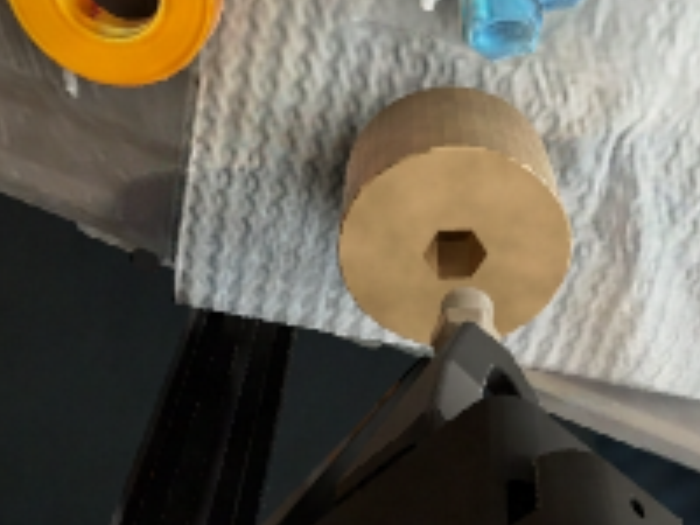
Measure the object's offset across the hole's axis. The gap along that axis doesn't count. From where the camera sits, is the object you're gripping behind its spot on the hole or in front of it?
Behind
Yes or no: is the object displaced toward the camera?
No
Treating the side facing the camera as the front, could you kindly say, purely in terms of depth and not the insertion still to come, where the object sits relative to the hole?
Behind it
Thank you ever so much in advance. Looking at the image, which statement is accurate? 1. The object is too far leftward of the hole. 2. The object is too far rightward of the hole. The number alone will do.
2
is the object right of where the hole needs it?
yes
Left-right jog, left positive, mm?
1.6 mm
